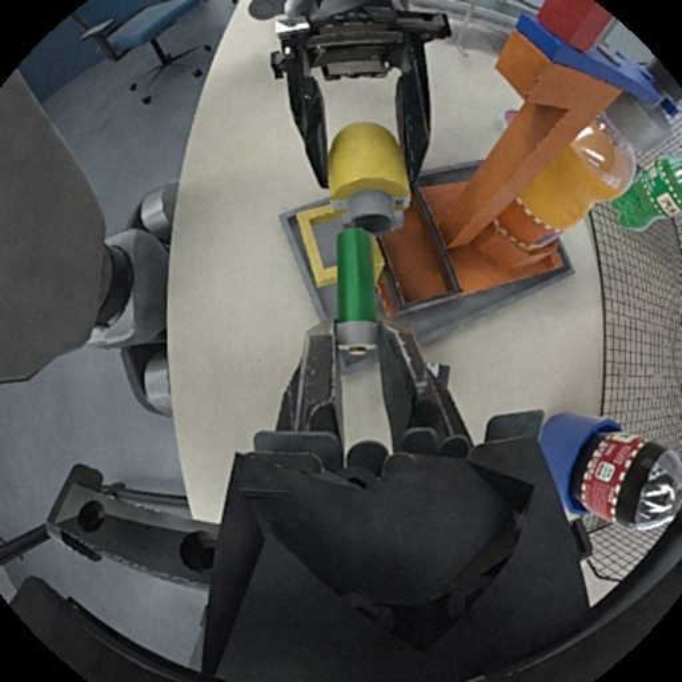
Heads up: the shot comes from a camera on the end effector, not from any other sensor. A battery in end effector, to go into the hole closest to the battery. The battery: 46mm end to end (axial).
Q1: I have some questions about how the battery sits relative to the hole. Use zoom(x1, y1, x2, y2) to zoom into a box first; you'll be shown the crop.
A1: zoom(220, 140, 440, 360)
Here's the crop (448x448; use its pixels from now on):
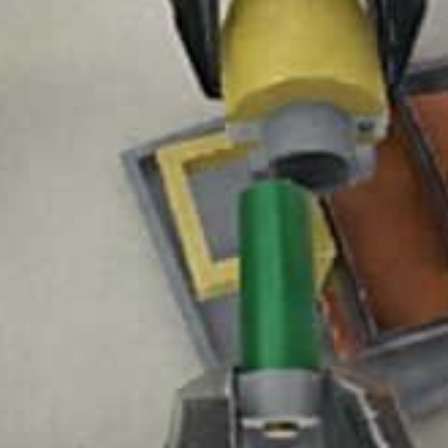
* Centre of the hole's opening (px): (311, 174)
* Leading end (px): (273, 196)
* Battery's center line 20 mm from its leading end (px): (277, 292)
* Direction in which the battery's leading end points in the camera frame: [-0.02, -0.99, 0.14]
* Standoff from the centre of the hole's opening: 6.5 mm
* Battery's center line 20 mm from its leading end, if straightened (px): (279, 291)
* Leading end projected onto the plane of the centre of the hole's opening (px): (272, 169)
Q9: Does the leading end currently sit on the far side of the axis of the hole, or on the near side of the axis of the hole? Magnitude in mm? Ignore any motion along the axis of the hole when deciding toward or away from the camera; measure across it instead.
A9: Near side, 3.2 mm
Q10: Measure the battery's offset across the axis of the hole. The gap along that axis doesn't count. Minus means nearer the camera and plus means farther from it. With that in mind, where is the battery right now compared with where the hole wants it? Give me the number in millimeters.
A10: -3.2 mm
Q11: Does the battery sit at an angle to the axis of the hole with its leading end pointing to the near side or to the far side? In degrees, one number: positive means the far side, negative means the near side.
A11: -1.0
